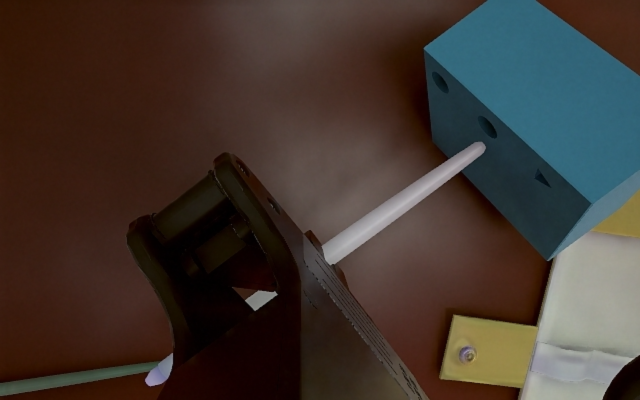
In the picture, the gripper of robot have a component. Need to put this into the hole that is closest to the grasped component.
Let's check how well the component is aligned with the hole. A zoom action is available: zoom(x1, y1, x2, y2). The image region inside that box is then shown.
zoom(410, 100, 520, 210)
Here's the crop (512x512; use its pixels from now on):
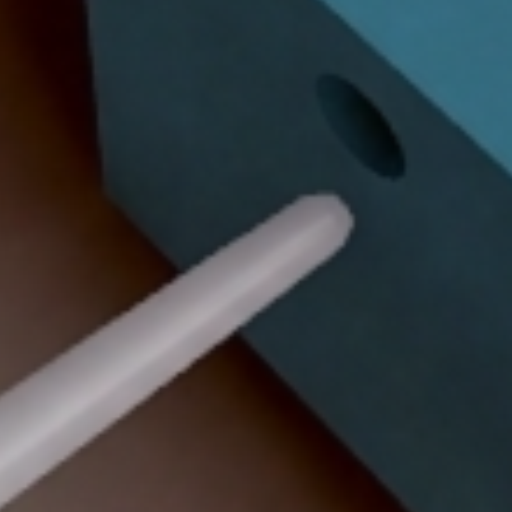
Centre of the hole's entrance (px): (359, 126)
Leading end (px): (341, 208)
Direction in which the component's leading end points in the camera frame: [0.80, -0.59, -0.11]
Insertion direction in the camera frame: [0.80, -0.59, -0.01]
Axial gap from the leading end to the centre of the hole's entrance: 2.5 mm
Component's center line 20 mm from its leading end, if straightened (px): (113, 376)
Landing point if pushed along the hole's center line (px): (369, 187)

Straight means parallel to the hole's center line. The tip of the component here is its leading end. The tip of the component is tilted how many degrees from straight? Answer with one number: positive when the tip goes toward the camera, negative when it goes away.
+6.0°

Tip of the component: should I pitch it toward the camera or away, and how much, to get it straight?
Away, 6.0°

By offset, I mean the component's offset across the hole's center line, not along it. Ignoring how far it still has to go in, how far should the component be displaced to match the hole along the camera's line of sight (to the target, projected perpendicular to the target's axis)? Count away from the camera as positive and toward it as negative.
-5.7 mm

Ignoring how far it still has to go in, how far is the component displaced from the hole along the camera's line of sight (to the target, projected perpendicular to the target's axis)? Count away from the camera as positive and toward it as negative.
+5.7 mm
